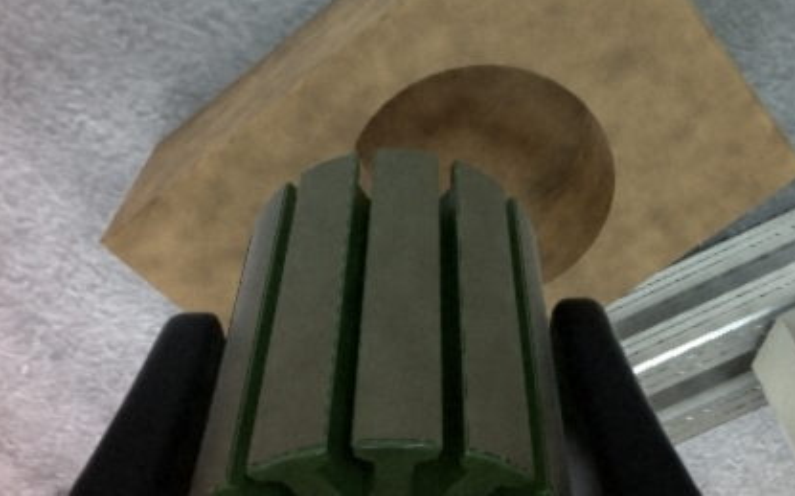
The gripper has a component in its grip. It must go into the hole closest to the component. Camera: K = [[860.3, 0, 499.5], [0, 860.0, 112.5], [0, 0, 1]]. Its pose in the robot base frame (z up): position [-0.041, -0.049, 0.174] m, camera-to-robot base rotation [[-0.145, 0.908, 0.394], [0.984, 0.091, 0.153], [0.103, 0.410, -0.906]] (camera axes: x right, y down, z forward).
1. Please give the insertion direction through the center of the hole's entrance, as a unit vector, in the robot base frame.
[0.00, 0.00, -1.00]
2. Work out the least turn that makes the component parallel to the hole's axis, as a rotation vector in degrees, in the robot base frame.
[0, -12, 0]
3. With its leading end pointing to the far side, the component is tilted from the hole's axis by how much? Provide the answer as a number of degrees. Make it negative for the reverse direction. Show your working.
Leading end at (395, 258)
30 mm back along its center line: (387, 449)
If it were straight, that would be at (393, 412)
The difference has a component of 40.1 px to the far side
At about 6.84 px/mm, that's 40.1 / 6.84 = 5.9 mm
Its rear end leans asin(5.9 / 30) = 11° that way, so its leading end points to the near side
=> -11
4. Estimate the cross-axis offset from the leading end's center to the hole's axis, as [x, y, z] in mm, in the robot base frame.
[-0.6, 14.1, 0.0]
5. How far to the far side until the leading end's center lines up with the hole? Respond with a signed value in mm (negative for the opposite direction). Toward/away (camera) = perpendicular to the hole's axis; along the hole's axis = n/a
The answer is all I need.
2.1
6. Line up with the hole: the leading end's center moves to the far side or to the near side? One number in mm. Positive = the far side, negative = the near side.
2.1
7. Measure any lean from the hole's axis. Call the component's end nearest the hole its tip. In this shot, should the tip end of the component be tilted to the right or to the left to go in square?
It should be tilted to the left.
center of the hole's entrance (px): (482, 190)
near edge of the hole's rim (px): (474, 65)
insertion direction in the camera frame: [-0.10, -0.41, 0.91]
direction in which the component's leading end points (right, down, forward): [-0.07, -0.58, 0.81]
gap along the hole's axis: 20.6 mm
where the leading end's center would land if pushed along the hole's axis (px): (396, 187)
